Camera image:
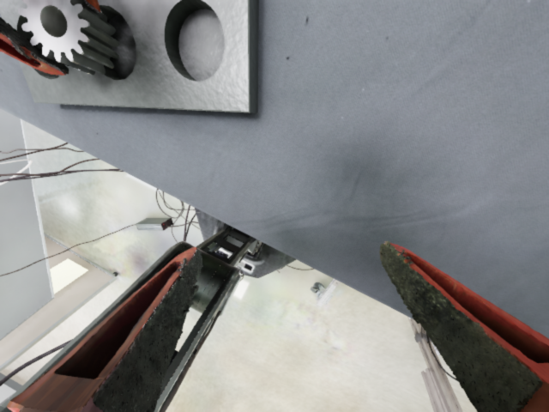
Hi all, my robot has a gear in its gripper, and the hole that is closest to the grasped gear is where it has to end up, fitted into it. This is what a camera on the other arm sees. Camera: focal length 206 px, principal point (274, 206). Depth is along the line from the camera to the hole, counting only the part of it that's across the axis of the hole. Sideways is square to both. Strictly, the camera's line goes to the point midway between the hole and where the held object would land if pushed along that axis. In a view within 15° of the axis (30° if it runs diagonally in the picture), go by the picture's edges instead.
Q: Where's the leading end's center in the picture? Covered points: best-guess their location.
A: (90, 41)
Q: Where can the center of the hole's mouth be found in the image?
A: (110, 44)
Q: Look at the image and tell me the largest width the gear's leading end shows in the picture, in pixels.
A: 73
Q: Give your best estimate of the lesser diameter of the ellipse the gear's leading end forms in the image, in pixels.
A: 55
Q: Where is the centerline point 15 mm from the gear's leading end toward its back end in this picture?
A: (70, 30)
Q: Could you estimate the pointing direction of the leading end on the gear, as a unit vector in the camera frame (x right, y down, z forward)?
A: [0.02, -0.28, 0.96]
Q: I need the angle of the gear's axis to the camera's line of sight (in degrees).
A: 41.6
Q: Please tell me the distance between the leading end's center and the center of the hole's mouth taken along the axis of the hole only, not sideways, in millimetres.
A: 7.2
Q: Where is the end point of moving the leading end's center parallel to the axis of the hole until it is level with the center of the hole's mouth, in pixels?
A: (100, 44)
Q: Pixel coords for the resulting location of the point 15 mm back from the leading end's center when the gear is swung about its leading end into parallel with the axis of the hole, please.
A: (66, 34)
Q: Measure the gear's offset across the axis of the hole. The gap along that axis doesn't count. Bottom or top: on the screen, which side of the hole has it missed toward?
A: bottom
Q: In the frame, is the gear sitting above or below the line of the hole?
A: Below
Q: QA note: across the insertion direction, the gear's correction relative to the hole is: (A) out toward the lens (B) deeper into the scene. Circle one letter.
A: A
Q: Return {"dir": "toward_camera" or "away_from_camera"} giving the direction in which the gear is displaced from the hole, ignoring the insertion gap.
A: {"dir": "away_from_camera"}
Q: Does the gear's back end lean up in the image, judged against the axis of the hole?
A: yes
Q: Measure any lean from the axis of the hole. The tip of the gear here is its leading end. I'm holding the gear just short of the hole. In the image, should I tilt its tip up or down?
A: Up
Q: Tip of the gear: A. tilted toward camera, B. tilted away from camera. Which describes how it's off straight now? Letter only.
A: B
